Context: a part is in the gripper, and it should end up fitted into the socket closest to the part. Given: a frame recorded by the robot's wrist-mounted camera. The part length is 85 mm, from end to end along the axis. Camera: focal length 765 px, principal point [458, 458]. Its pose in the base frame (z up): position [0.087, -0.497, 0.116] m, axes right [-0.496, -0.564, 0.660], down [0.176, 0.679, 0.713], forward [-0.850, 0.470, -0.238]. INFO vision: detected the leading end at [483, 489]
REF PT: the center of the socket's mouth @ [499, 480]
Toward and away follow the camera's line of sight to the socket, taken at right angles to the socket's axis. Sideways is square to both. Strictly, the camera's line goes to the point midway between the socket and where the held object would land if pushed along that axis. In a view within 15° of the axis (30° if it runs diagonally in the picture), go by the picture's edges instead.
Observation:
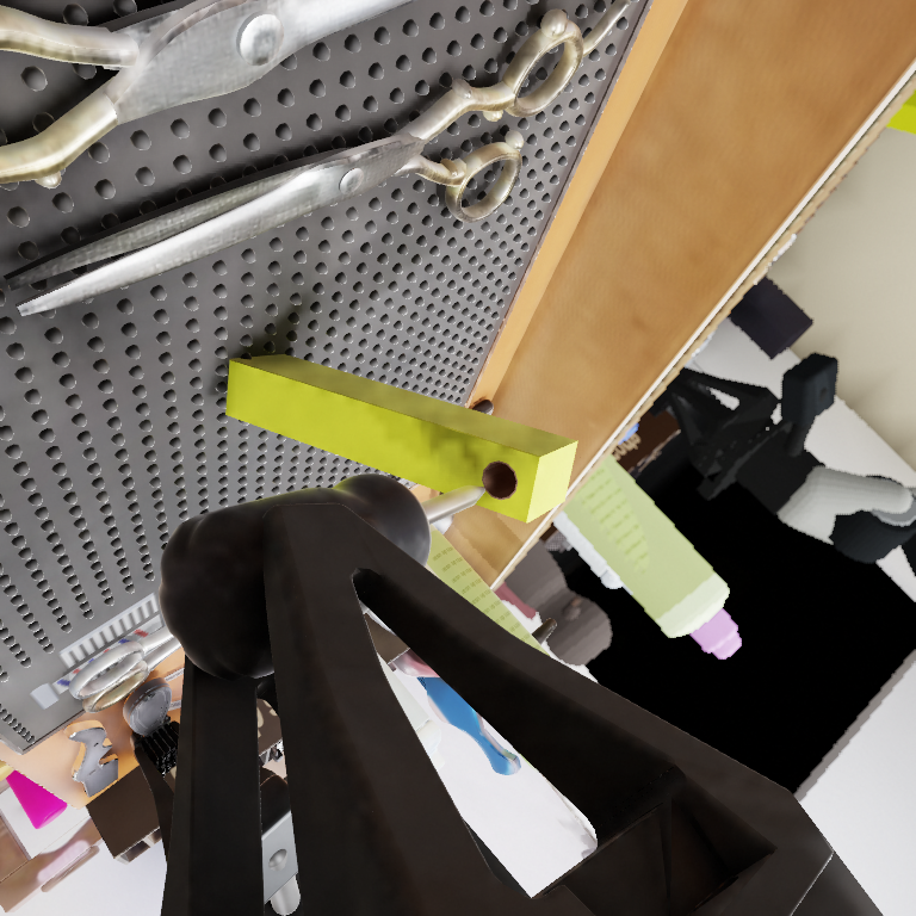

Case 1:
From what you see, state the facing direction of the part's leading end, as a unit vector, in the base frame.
[-1.00, 0.02, 0.01]
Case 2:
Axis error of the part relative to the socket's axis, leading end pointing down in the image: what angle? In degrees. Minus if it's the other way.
+0.8
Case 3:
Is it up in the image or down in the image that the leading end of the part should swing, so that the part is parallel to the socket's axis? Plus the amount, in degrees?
Up, 0.8 degrees
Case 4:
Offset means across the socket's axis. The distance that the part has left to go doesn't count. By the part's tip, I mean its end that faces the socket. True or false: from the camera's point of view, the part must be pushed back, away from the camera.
False
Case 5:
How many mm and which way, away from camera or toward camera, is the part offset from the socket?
4.1 mm away from the camera.
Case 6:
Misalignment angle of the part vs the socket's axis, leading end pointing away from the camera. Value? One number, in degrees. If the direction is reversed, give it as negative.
+0.7
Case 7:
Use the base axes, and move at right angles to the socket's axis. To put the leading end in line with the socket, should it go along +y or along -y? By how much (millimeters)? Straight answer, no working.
-y, 3.9 mm
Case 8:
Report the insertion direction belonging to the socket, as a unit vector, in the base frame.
[-1.00, 0.00, 0.00]
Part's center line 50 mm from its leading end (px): [351, 544]
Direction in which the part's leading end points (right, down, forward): [0.49, -0.16, 0.86]
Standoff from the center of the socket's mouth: 1.7 mm
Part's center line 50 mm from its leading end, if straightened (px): [350, 549]
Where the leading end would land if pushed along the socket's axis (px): [486, 488]
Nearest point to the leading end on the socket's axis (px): [496, 482]
